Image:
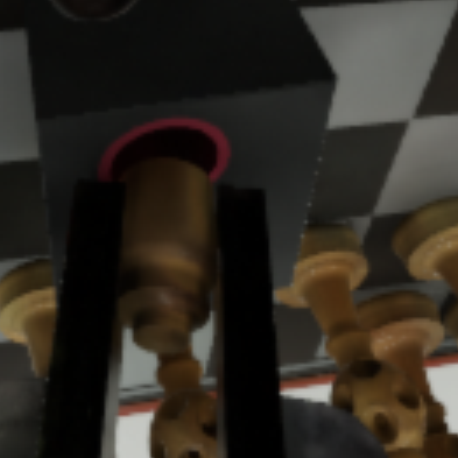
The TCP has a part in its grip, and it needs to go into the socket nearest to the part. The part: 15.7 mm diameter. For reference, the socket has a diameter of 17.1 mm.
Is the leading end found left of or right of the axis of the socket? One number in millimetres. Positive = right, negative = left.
-0.6
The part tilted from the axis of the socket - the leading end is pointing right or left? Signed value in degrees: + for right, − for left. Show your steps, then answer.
Leading end at [166, 184]
20 mm back along its center line: [162, 314]
If it were straight, that would be at [200, 312]
The difference has a component of 37.3 px left
At about 7.57 px/mm, that's 37.3 / 7.57 = 4.9 mm
Its rear end leans asin(4.9 / 20) = 14° that way, so its leading end points right
Final answer: 14
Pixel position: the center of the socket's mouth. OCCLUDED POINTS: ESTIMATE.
[164, 164]
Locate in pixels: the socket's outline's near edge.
[155, 129]
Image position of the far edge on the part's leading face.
[173, 212]
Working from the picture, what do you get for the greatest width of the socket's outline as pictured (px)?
111 px
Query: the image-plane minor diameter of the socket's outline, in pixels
69 px
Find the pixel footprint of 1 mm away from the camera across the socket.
4.0
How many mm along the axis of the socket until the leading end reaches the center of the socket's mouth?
2.0 mm
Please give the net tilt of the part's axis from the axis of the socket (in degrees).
14°
